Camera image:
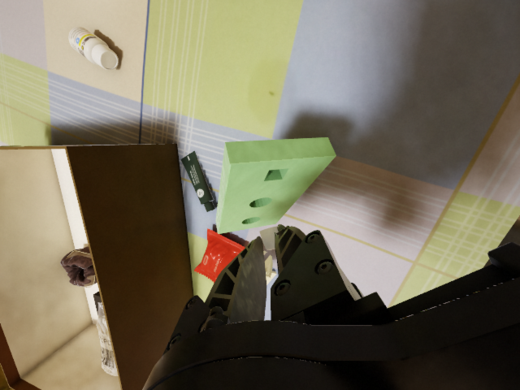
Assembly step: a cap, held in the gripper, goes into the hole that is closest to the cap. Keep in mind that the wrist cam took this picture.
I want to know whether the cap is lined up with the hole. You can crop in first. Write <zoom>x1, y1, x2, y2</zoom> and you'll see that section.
<zoom>220, 180, 320, 280</zoom>
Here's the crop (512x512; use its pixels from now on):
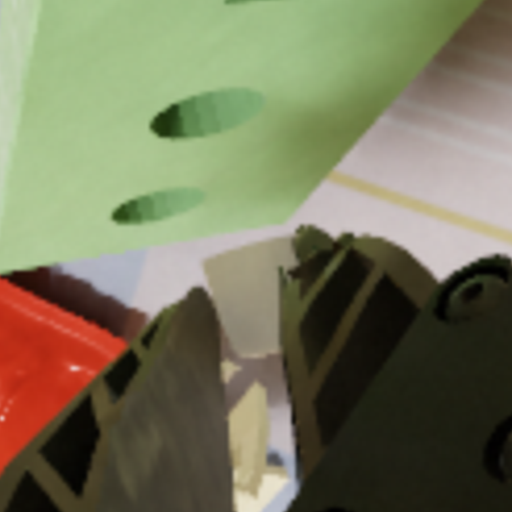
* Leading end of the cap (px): [255, 248]
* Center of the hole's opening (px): [208, 114]
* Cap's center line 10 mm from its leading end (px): [274, 320]
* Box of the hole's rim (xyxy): [149, 88, 266, 139]
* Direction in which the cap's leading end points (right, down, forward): [-0.24, -0.93, 0.26]
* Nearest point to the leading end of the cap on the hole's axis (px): [245, 254]
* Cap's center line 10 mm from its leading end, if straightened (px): [274, 319]
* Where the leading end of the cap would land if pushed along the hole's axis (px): [217, 108]

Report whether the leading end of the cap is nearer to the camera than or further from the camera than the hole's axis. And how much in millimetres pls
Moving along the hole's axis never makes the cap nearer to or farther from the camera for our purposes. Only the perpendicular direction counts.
1.6 mm nearer

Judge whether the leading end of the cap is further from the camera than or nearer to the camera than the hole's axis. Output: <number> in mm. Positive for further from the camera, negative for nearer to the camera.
-1.6

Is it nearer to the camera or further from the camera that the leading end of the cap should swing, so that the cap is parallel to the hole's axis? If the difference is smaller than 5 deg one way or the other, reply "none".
Further
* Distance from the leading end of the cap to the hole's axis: 2.2 mm
